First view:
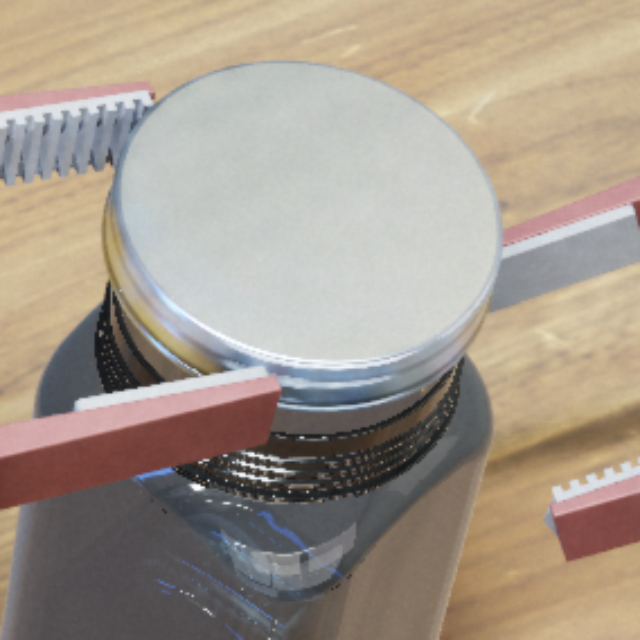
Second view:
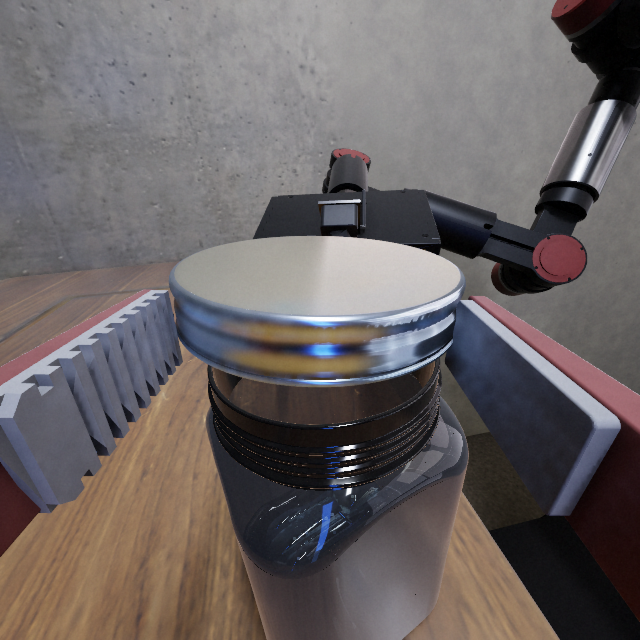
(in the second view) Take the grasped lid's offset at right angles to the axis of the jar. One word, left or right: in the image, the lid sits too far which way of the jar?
left
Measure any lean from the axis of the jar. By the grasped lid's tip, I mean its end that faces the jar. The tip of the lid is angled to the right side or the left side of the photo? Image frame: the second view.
It is angled to the left side.
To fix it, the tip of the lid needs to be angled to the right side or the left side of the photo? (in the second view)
It needs to be angled to the right side.
